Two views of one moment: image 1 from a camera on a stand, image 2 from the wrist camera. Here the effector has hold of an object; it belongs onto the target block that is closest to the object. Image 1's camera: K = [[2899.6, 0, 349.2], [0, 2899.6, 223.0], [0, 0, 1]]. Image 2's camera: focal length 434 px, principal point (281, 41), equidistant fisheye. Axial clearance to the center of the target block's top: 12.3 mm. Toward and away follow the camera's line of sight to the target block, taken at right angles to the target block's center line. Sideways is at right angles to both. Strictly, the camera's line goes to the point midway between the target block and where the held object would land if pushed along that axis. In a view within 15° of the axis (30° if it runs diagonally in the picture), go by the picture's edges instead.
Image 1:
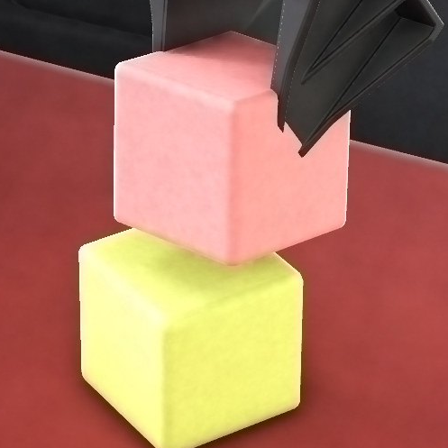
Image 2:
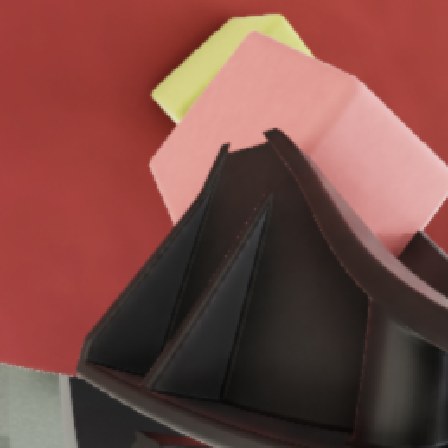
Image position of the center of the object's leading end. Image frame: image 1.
(229, 225)
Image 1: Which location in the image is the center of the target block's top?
(189, 259)
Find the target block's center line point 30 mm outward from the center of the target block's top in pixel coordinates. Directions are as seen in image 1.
(190, 189)
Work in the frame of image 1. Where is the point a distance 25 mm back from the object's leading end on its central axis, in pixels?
(231, 160)
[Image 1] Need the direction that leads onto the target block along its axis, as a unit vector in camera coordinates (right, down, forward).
[-0.03, 0.84, 0.54]
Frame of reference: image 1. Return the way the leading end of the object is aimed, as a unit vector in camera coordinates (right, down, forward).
[-0.04, 0.93, 0.37]
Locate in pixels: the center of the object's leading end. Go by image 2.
(258, 138)
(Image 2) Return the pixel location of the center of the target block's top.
(277, 115)
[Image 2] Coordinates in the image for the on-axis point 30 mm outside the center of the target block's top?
(314, 129)
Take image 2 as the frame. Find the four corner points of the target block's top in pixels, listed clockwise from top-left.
(176, 113), (282, 12), (359, 114), (272, 210)
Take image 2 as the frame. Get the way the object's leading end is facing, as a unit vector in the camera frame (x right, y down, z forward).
[-0.45, -0.21, 0.87]
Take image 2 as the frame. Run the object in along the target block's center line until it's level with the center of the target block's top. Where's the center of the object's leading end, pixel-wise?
(246, 132)
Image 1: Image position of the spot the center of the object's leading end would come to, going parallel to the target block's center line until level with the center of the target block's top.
(229, 253)
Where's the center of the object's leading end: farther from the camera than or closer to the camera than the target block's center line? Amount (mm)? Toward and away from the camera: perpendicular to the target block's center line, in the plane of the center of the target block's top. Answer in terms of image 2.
10 mm closer
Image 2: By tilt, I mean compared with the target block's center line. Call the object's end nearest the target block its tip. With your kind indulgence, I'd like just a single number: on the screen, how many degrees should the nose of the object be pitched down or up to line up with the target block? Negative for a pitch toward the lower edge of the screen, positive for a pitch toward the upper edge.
-10°
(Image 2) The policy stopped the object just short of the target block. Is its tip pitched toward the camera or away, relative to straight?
Its tip is pitched toward the camera.
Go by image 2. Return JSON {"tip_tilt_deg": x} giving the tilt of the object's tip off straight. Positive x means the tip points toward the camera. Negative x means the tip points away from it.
{"tip_tilt_deg": 6}
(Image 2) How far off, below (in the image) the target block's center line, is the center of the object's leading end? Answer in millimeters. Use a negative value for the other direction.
+11
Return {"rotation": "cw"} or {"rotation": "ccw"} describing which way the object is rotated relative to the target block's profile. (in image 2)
{"rotation": "ccw"}
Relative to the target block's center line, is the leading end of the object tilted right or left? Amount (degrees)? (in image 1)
1° left
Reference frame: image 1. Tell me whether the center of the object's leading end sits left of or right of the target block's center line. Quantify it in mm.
14 mm right
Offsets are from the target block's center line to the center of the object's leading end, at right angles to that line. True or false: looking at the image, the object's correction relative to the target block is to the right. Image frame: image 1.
False
